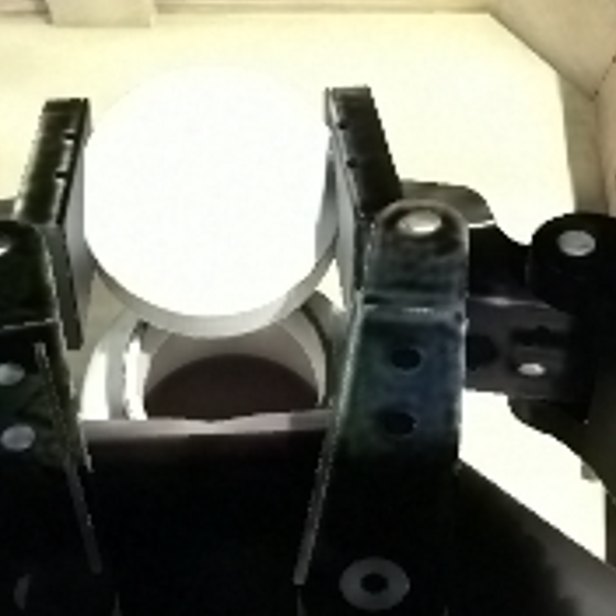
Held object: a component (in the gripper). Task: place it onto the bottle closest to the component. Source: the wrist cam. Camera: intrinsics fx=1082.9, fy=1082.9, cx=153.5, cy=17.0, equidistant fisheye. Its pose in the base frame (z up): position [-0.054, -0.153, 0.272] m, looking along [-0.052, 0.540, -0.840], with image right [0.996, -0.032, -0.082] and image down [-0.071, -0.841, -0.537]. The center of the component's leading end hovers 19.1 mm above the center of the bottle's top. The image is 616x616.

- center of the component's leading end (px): (212, 212)
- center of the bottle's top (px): (230, 371)
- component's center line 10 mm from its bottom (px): (210, 187)
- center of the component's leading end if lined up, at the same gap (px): (227, 340)
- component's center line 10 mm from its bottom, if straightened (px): (210, 186)
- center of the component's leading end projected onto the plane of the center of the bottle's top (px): (216, 254)
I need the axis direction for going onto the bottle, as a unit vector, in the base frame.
[0.00, 0.00, -1.00]
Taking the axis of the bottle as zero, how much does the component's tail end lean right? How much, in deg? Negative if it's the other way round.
0
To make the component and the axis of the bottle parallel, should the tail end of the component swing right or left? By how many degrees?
0 deg
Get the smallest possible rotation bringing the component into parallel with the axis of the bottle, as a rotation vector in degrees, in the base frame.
[-1, 0, 0]
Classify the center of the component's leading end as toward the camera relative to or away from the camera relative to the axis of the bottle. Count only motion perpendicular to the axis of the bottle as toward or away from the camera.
away
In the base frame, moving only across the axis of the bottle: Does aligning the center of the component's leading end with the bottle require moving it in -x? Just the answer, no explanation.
no
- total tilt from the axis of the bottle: 1 deg
